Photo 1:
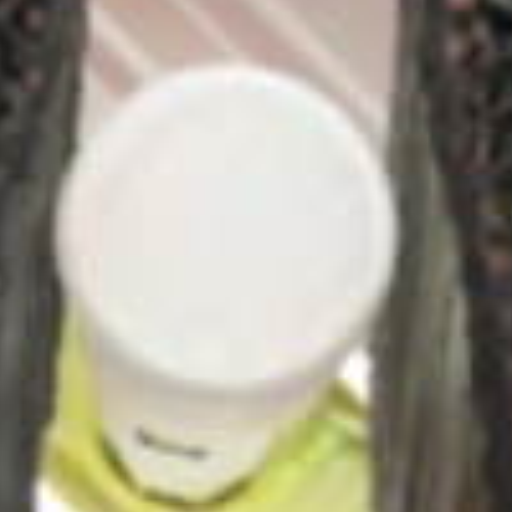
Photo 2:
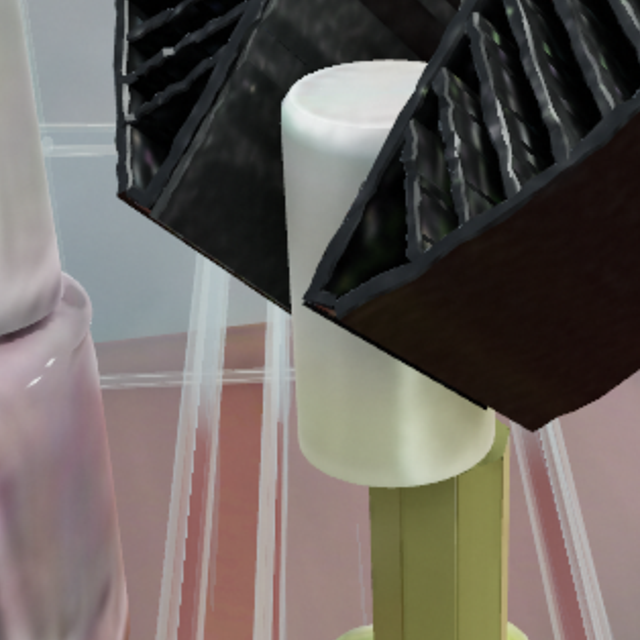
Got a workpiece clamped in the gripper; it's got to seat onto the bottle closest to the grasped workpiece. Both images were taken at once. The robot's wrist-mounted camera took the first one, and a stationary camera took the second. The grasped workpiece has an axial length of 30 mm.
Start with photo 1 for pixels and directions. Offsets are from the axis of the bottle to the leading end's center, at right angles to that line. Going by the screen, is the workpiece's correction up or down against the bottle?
The correction is down on the screen.
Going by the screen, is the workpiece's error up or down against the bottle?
The error is up on the screen.
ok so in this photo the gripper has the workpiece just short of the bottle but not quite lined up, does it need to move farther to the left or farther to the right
farther to the left
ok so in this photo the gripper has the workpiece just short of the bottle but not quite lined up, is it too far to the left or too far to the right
too far to the right
